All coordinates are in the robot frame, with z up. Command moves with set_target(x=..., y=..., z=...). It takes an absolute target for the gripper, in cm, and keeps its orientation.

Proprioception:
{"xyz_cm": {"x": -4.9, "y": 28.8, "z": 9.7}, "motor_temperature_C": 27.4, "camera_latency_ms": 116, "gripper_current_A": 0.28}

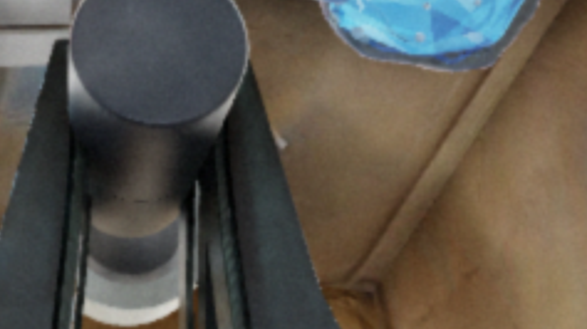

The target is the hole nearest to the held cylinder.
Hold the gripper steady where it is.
set_target(x=-4.9, y=28.8, z=9.7)
